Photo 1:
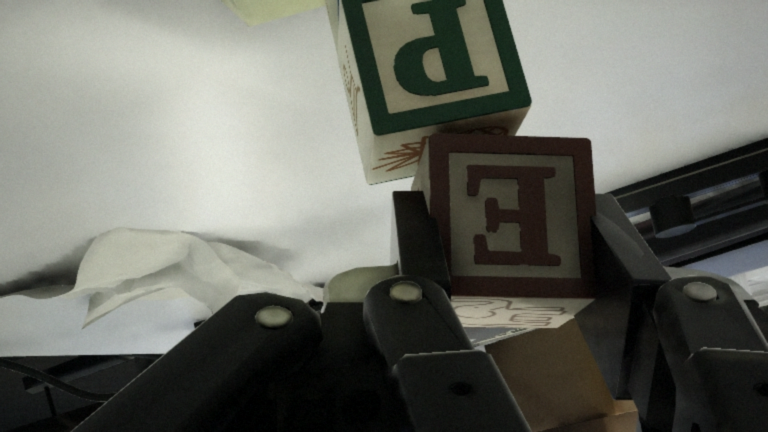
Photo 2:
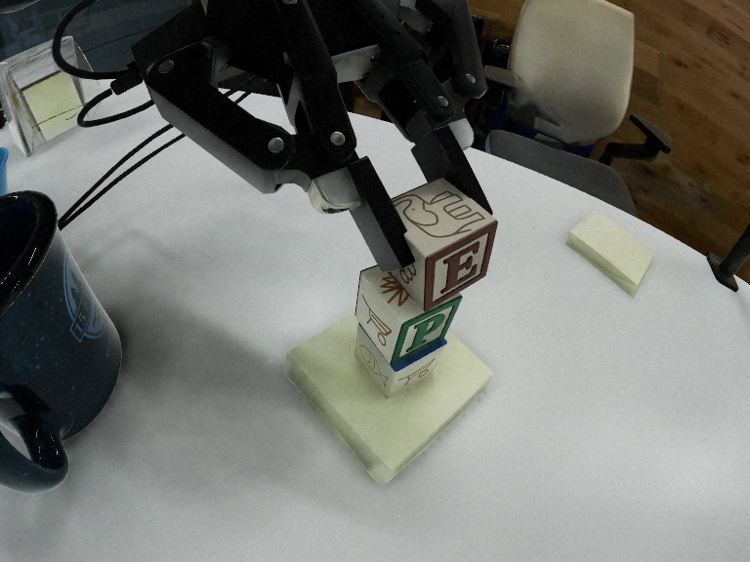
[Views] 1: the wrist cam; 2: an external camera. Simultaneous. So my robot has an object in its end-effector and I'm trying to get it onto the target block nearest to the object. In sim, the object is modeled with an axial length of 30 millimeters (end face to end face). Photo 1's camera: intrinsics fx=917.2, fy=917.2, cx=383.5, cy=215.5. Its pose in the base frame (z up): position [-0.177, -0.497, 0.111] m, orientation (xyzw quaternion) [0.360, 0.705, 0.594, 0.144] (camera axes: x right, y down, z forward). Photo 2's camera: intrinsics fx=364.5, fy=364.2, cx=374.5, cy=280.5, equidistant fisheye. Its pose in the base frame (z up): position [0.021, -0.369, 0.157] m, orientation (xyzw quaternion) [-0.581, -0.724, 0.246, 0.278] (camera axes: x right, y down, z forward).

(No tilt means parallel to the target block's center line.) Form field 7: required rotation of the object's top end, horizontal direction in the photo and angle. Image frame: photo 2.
Right, 9°
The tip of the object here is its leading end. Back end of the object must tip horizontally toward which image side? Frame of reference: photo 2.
Right
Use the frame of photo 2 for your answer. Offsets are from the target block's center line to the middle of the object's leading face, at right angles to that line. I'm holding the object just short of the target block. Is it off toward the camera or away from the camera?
It's off away from the camera.
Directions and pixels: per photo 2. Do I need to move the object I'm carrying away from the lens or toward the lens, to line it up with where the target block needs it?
I need to move it toward the lens.
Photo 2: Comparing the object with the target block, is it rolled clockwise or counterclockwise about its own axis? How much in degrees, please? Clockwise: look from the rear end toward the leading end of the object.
clockwise, 2 deg
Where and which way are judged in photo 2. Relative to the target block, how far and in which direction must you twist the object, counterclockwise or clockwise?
Twist it 2° counterclockwise.
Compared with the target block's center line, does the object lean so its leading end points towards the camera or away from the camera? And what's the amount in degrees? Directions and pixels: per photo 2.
away, 9 deg
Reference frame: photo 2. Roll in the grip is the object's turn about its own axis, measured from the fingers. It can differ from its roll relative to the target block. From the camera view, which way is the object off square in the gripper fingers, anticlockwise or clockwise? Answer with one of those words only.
clockwise
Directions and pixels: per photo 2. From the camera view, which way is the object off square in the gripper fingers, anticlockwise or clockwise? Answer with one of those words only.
clockwise
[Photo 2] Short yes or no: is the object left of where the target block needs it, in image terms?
No
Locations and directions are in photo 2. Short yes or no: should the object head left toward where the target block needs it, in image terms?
Yes
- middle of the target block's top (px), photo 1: [444, 148]
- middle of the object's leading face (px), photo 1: [494, 163]
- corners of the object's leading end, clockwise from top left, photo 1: [428, 132], [591, 137], [549, 190], [410, 186]
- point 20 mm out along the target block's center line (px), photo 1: [470, 246]
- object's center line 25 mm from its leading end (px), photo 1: [499, 290]
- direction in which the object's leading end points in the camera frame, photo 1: [0.00, -0.96, 0.30]
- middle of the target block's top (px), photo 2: [412, 283]
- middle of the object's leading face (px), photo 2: [433, 268]
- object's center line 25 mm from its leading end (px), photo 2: [435, 221]
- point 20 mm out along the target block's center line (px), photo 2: [422, 244]
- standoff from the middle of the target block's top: 4.8 mm
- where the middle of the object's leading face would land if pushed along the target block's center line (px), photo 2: [430, 276]
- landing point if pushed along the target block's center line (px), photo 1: [488, 141]
